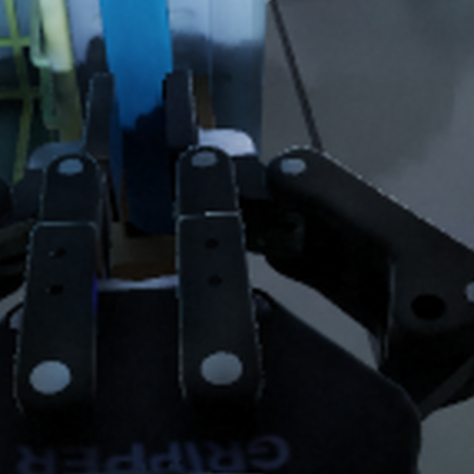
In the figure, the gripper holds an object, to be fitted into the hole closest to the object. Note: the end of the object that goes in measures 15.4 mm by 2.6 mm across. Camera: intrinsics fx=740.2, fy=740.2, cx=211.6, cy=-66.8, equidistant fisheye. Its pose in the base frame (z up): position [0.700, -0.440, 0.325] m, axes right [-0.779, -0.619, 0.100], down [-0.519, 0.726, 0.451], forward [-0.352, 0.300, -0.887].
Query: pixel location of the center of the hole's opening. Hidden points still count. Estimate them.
(155, 227)
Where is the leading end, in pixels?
(156, 231)
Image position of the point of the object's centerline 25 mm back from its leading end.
(147, 164)
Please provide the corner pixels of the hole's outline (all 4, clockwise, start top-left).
(123, 221), (187, 216), (188, 233), (123, 238)
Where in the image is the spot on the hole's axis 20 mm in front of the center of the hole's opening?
(148, 183)
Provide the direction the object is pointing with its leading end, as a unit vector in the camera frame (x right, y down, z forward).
[0.06, 0.95, 0.30]
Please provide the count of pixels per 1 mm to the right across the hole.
3.3
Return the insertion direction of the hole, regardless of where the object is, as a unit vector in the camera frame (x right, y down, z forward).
[0.05, 0.89, 0.46]
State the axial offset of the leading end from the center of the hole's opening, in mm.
2.8 mm
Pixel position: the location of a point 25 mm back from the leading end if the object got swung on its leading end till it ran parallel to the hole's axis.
(147, 174)
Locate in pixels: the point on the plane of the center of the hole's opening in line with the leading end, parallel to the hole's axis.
(157, 237)
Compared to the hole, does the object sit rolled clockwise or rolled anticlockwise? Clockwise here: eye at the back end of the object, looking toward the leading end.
Clockwise
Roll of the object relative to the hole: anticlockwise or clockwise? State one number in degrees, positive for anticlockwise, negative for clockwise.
-17
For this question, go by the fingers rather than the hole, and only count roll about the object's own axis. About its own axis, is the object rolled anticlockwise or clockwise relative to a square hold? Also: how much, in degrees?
Clockwise, 17°
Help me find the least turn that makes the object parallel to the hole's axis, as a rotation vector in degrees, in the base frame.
[-7, -6, 0]
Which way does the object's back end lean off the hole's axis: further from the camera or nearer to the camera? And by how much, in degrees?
Further, 9°
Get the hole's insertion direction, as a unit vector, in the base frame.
[-0.66, 0.75, 0.00]
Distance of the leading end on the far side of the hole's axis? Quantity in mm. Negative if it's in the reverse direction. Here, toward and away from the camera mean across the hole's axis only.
-4.0
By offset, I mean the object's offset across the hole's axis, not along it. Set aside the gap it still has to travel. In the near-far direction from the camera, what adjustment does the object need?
Move it farther from the camera.
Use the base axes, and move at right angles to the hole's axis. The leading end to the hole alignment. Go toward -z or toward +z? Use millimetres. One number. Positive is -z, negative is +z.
4.0
